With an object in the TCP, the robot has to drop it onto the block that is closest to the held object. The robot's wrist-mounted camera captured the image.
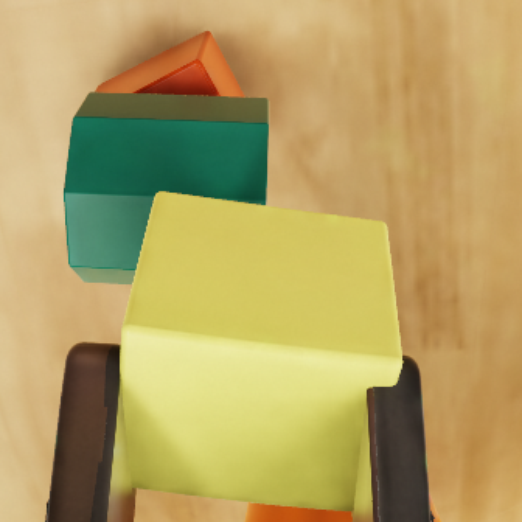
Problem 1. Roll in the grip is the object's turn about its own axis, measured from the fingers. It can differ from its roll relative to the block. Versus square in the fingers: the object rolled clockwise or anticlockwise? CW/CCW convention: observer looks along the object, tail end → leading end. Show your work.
Across its leading end, its midline runs from (148, 274) to (367, 303)
Square in the fingers, that would run from (148, 285) to (368, 292)
So it's rolled about 7° clockwise
Final answer: clockwise
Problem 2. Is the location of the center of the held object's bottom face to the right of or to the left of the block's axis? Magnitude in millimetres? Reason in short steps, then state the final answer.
Leading end at (258, 289), block at (164, 235)
Gap along the axis ≈ 28.3 mm
Pushed straight on, it lands at (260, 208)
Its miss has a component of 91.5 px to the right
Scale that way ≈ 5.41 px/mm
Offset = 91.5 / 5.41 = 16.9 mm
Final answer: right, 16.9 mm
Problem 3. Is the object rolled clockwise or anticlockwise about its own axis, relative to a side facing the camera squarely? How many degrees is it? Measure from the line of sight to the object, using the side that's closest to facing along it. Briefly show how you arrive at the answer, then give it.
Across its leading end, its midline runs from (148, 274) to (367, 303)
Square to the camera, that would run from (148, 283) to (368, 293)
So it's rolled about 6° clockwise
Final answer: clockwise, 6 degrees
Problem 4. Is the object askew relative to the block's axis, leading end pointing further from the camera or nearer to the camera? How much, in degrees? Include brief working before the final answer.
If it were straight, the object would be seen about 32° from end-on
It's seen about 33° from end-on
Its tail end leans 33 - 32 = 1° further from the camera, so its leading end points nearer to the camera
Final answer: nearer, 1 degree
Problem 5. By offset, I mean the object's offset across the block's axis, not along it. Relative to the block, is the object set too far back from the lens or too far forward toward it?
Too far forward toward the lens, 8.4 mm.
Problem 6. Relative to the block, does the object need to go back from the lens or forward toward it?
Back from the lens, 8.4 mm.
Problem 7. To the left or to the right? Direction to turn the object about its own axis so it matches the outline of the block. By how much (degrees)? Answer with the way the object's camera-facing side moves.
left, 5 degrees
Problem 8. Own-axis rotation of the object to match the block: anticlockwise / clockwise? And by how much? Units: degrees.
anticlockwise, 5 degrees
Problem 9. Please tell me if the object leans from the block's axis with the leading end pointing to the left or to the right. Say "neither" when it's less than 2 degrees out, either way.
neither
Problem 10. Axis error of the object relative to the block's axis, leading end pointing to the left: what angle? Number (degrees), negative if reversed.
0
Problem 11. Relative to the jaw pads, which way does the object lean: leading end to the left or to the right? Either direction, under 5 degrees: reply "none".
none
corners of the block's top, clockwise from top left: (62, 189), (268, 199), (263, 279), (67, 268)
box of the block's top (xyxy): [62, 189, 268, 279]
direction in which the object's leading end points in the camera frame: [-0.02, -0.43, 0.90]
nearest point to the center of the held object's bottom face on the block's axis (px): (144, 319)
